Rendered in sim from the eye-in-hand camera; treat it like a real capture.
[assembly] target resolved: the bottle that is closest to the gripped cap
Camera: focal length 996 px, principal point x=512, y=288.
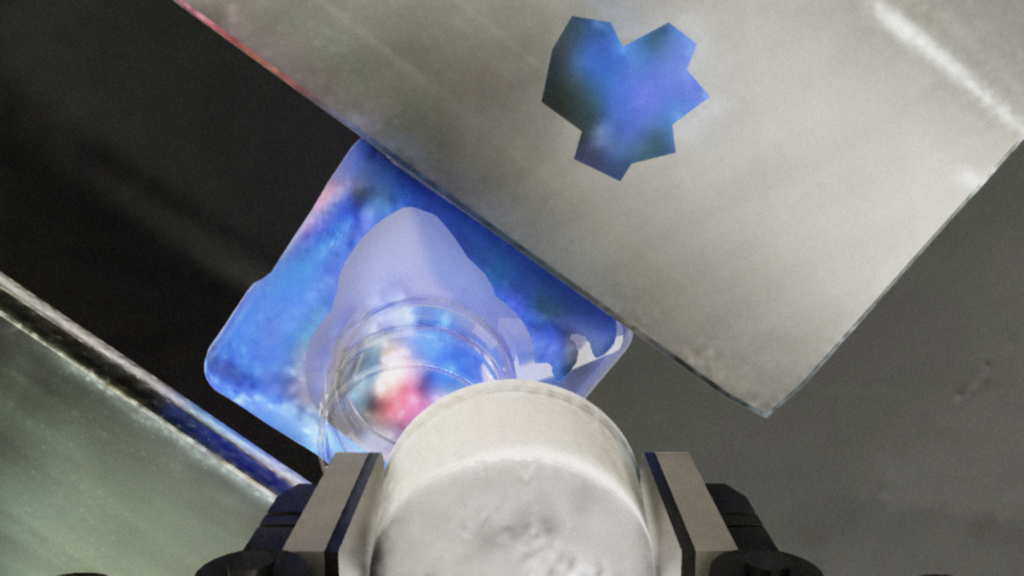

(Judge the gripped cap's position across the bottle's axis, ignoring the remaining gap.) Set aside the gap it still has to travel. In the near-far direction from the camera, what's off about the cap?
It's too near the camera.

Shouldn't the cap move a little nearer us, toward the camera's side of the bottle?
No

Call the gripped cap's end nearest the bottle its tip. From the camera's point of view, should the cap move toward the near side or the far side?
Toward the far side.

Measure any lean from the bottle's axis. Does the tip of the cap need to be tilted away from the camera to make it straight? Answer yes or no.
yes

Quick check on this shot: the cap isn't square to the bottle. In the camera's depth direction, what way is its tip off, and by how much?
Toward the camera, 2.5°

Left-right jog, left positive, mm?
16.8 mm
